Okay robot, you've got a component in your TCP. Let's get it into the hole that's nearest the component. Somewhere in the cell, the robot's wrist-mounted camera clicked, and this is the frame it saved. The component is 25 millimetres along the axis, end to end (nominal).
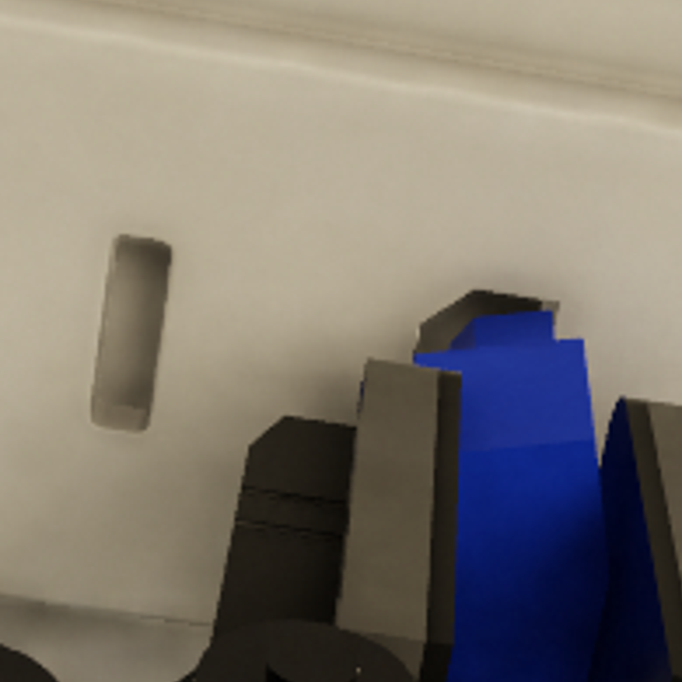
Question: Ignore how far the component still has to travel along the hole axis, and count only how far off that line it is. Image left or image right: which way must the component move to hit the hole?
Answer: Image left
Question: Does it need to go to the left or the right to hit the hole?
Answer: left
